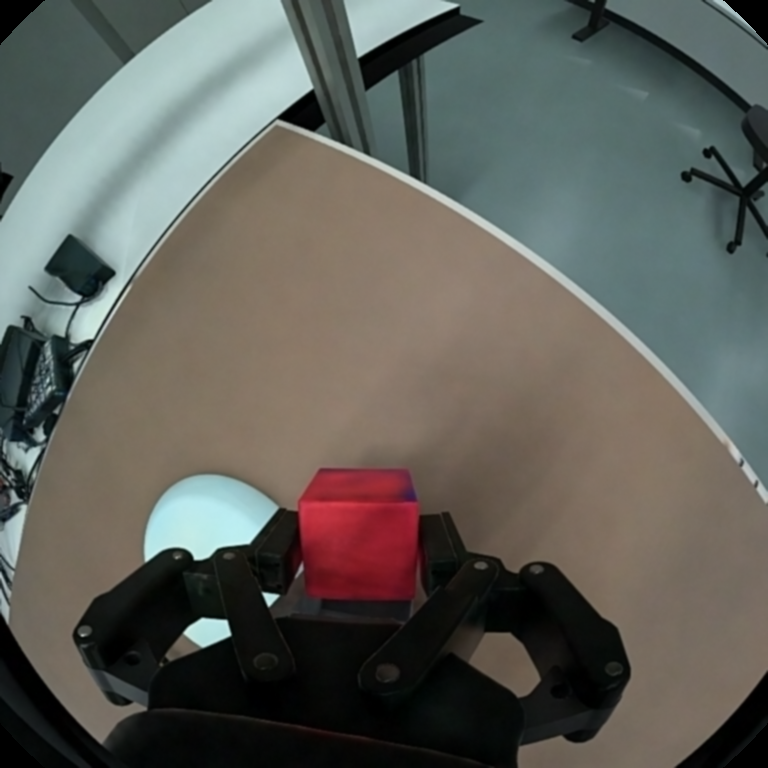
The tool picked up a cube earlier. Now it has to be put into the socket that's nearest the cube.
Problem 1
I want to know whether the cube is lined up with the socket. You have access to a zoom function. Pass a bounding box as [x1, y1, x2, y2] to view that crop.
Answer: [250, 450, 470, 670]
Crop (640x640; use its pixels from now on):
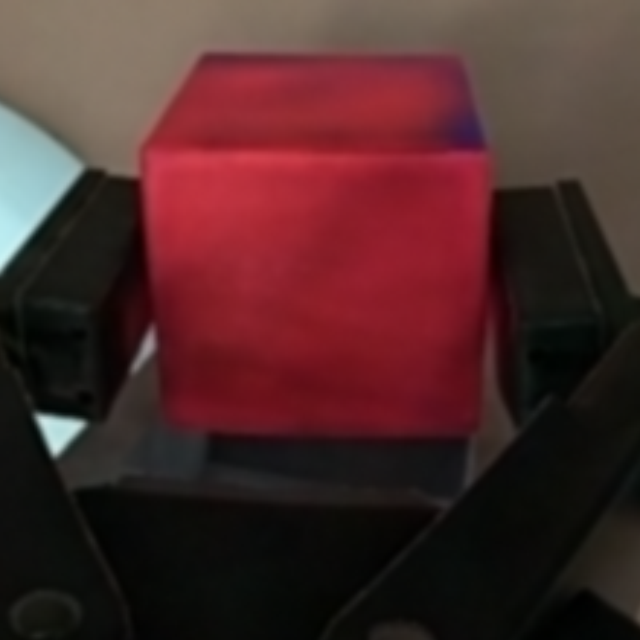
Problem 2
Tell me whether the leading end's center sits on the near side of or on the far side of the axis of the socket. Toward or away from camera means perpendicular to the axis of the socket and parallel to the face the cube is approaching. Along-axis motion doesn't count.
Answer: Far side
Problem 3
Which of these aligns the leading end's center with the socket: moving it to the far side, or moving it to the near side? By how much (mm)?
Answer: Near side, 7 mm
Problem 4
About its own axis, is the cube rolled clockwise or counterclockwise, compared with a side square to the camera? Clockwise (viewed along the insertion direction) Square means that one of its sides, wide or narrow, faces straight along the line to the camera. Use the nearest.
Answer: Clockwise
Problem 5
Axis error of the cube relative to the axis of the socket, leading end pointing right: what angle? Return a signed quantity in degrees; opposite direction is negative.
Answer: 6
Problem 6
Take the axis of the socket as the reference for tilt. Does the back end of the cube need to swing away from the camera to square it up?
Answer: Yes
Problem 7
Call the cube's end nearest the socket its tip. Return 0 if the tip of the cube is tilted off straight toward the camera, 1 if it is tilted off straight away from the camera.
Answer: 1
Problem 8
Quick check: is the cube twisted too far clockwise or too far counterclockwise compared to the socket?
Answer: counterclockwise
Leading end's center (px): (328, 356)
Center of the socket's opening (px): (319, 425)
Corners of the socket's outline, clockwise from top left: (212, 344), (479, 381), (467, 526), (117, 466)
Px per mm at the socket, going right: 5.9
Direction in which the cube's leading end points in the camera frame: [0.00, 1.00, 0.03]
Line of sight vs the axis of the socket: 62 degrees
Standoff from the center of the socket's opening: 10 mm
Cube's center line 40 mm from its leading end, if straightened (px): (349, 140)
